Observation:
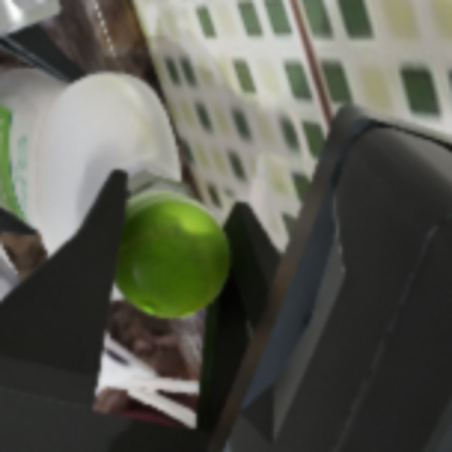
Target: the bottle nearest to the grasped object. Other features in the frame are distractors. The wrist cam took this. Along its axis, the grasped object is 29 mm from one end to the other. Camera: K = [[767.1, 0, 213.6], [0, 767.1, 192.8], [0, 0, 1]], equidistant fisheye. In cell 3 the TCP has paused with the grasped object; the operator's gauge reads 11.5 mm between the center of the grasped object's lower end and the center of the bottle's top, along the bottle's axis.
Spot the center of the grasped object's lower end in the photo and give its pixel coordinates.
(158, 245)

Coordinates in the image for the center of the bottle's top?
(162, 217)

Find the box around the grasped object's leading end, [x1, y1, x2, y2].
[103, 190, 212, 299]

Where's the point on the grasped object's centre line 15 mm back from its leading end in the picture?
(166, 254)

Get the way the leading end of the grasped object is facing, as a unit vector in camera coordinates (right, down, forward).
[-0.19, -0.07, 0.98]

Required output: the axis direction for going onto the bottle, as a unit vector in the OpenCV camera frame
[-0.39, -0.17, 0.91]

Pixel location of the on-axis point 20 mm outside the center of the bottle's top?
(191, 234)

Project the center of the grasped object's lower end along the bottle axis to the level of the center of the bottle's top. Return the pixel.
(143, 234)

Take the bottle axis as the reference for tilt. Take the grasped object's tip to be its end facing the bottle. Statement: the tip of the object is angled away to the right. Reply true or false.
true

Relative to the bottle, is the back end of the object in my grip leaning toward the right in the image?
No

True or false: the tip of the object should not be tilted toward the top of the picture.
False

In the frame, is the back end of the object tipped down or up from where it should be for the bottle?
up

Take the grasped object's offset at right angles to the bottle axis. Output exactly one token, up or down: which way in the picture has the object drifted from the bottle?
down
